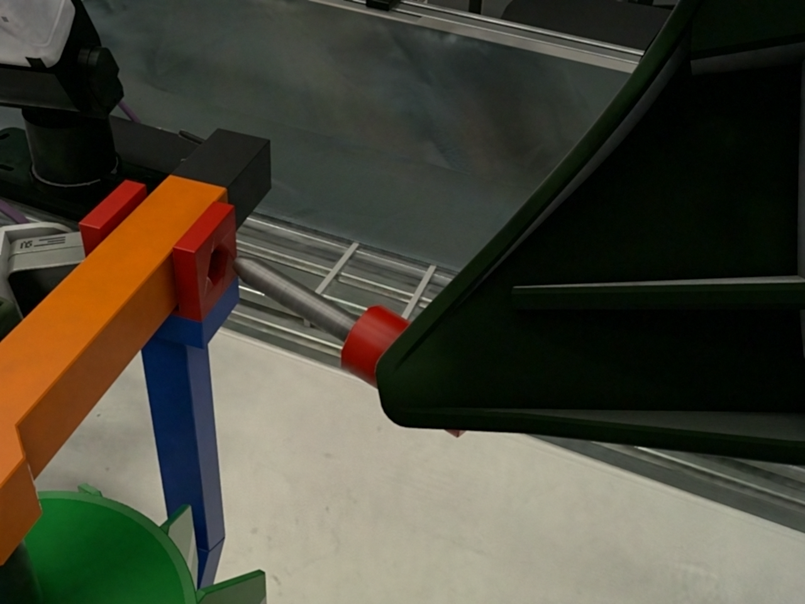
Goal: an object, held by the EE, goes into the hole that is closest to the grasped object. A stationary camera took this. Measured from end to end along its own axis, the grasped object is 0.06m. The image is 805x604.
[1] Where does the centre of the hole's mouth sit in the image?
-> [218, 263]
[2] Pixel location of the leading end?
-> [236, 261]
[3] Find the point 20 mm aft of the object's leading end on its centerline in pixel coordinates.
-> [312, 306]
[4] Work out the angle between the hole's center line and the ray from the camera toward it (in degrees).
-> 68
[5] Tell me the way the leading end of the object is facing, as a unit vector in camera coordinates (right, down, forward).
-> [-0.84, -0.48, 0.27]
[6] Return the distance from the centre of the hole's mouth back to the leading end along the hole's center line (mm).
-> 1.9
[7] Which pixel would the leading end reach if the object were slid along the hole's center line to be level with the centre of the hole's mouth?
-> [228, 259]
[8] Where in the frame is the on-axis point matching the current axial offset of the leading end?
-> [226, 265]
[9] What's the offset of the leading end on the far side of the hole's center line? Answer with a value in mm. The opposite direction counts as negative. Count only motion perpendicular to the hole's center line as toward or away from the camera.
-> 4.8
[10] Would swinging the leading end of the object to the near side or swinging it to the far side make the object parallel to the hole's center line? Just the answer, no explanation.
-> near side
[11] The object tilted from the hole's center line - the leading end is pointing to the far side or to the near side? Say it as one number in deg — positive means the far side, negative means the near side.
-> 6
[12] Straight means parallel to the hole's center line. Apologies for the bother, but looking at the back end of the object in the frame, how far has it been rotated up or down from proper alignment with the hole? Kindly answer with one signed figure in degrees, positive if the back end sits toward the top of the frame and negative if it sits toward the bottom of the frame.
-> -15°
